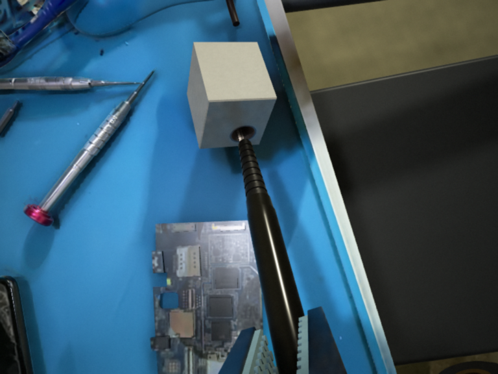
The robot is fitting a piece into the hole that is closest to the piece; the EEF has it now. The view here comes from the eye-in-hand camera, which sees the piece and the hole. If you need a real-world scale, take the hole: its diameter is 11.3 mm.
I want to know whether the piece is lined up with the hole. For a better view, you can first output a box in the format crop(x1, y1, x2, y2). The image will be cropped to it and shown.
crop(190, 110, 290, 210)
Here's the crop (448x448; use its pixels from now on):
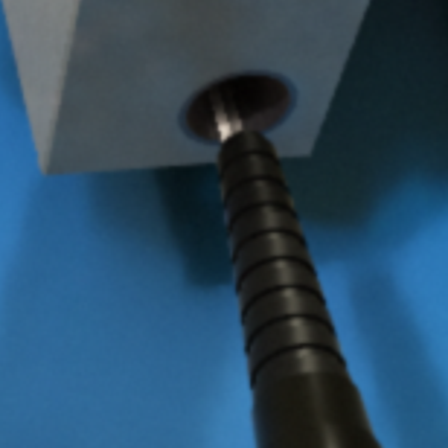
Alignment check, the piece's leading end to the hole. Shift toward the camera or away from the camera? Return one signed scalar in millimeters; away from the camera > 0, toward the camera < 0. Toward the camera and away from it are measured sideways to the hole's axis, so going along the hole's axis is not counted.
-3
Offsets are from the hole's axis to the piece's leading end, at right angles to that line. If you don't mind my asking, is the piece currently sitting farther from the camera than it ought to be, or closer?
farther
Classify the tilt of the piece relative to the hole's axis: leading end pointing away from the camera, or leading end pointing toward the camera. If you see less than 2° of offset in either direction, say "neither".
Away
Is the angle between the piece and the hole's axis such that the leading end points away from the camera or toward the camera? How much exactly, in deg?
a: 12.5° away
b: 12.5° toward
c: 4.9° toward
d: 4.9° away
a
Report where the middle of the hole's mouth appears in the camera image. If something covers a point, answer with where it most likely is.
(238, 108)
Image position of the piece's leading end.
(244, 146)
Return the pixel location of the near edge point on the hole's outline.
(229, 78)
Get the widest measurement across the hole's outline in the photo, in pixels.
107 px
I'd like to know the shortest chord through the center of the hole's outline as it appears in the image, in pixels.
61 px
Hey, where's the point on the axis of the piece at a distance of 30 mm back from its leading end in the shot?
(294, 360)
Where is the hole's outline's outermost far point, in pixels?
(246, 137)
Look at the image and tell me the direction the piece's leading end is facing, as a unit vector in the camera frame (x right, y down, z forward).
[-0.17, -0.75, 0.64]
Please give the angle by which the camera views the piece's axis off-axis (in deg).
44.1°
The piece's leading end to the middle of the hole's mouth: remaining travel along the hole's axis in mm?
3 mm
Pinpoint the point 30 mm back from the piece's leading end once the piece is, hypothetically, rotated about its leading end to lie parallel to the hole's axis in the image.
(315, 392)
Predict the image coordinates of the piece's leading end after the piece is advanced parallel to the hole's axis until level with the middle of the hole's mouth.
(237, 123)
